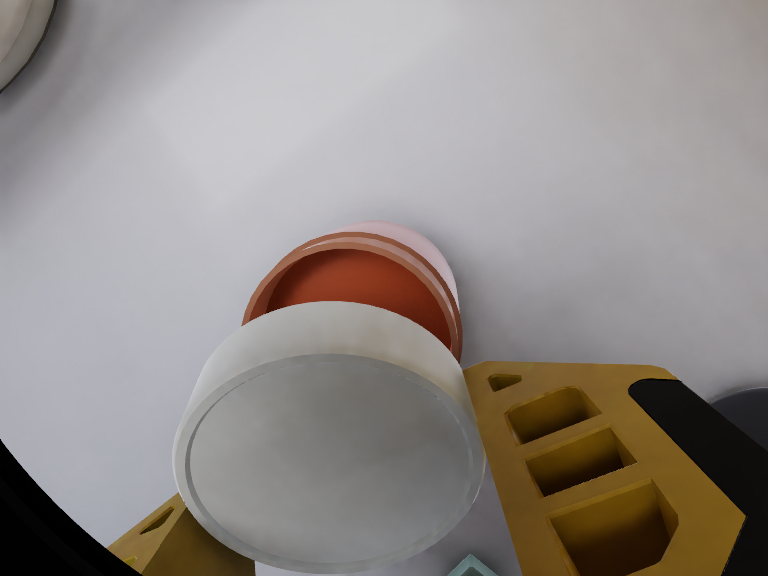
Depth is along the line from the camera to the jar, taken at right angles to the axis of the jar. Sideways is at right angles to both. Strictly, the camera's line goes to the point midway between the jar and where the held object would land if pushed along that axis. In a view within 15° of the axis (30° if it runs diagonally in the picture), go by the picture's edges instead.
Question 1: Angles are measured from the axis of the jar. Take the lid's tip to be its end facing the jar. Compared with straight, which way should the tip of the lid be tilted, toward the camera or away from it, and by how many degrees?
Away from the camera, 12°
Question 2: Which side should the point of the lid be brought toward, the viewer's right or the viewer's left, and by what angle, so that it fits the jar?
The viewer's right, 15°
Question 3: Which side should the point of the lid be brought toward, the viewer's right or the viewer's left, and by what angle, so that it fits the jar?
The viewer's right, 15°
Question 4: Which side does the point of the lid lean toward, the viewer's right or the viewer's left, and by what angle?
The viewer's left, 15°
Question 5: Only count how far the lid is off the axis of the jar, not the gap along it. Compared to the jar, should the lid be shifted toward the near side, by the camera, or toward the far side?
Toward the near side, 8.8 mm.
